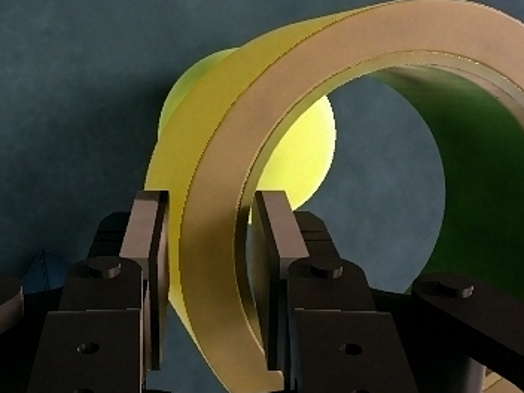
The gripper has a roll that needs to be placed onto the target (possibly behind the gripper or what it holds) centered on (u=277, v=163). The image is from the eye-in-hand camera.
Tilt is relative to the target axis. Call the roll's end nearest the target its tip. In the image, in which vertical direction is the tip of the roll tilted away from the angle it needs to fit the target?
Down

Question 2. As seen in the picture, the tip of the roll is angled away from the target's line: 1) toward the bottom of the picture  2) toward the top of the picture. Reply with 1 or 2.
1

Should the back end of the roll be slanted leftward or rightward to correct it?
It should be slanted rightward.

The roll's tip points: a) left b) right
b
